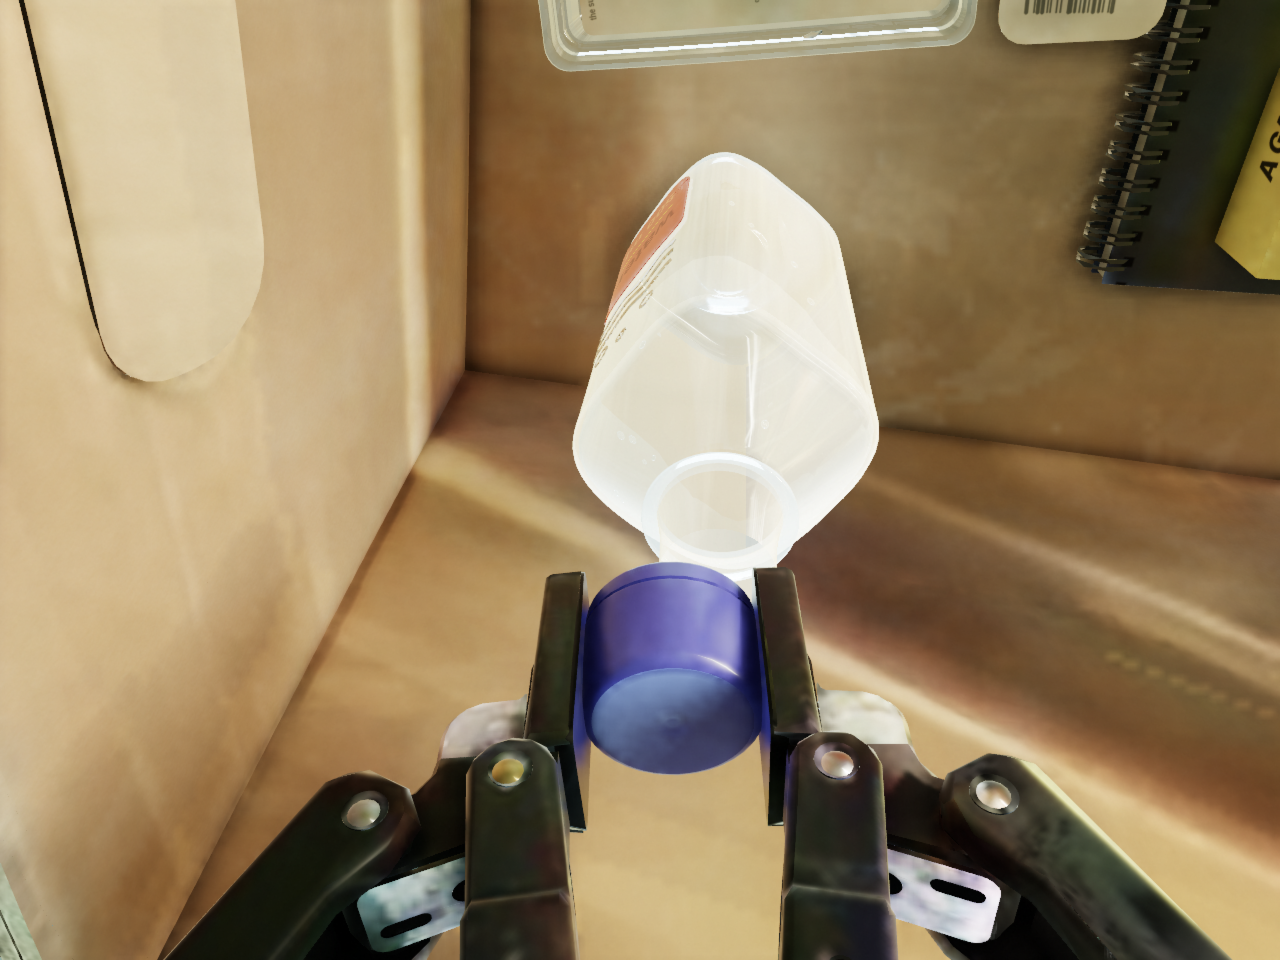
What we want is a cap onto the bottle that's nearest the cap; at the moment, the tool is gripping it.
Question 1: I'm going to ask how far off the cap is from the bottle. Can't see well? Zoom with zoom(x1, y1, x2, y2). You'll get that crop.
zoom(440, 310, 900, 770)
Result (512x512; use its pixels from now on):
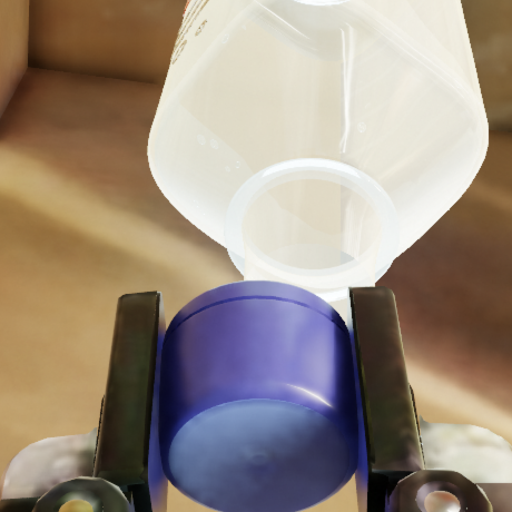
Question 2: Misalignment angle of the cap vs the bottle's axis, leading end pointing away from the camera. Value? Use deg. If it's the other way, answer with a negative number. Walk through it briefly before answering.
If it were straight, the cap would be seen about 42° from end-on
It's seen about 45° from end-on
Its back end leans 45 - 42 = 3° farther from the camera, so its leading end points closer to the camera
So: -3
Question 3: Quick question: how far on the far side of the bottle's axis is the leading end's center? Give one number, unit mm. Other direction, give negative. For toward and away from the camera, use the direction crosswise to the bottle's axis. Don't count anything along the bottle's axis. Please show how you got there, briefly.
Leading end at x=257, y=347, bottle at x=308, y=296
Gap along the axis ≈ 22.6 mm
Pushed straight on, it lands at x=265, y=258
Its miss has a component of 34.6 px closer to the camera
Scale that way ≈ 4.53 px/mm
Offset = 34.6 / 4.53 = 7.6 mm
So: -7.6
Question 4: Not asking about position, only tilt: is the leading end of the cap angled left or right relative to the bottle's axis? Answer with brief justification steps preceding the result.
Leading end at x=257, y=347
20 mm back along its center line: x=258, y=450
If it were straight, that would be at x=247, y=444
The difference has a component of 11.4 px right
At about 7.19 px/mm, that's 11.4 / 7.19 = 1.6 mm
Its back end leans asin(1.6 / 20) = 5° that way, so its leading end points left
So: Left
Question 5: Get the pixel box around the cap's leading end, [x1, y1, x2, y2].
[163, 276, 351, 411]
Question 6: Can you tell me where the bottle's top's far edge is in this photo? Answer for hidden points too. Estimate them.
x=304, y=345
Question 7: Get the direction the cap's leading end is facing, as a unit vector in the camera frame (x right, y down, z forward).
[0.01, -0.60, 0.80]
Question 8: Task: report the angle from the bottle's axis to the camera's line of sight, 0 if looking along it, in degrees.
39
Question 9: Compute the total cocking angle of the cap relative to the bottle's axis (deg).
5
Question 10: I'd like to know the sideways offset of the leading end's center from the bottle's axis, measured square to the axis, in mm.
11.0
